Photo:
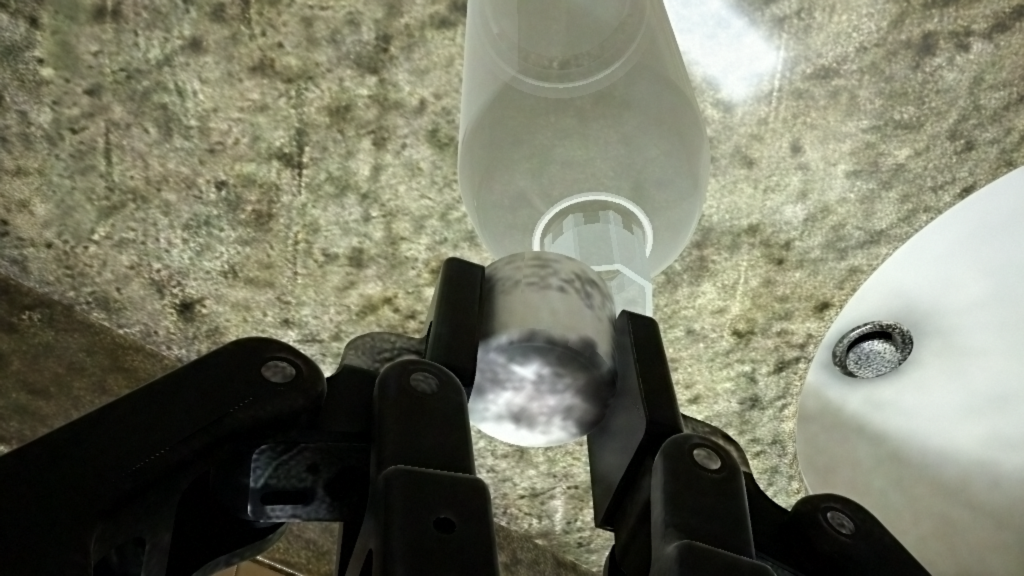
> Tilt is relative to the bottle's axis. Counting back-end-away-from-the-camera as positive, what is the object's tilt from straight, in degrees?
-2 degrees
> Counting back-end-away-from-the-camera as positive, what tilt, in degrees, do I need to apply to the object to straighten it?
2 degrees
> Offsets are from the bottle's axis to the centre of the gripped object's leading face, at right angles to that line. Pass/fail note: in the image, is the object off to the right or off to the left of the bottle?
Off to the left
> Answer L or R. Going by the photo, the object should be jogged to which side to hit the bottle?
R
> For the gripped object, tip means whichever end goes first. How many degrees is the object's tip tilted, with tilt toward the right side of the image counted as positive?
4°
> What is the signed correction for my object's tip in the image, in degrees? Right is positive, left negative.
-4°
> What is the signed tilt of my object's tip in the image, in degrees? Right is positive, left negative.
4°
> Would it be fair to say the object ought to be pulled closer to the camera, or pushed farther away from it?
pushed
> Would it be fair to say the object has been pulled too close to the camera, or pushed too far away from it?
pulled
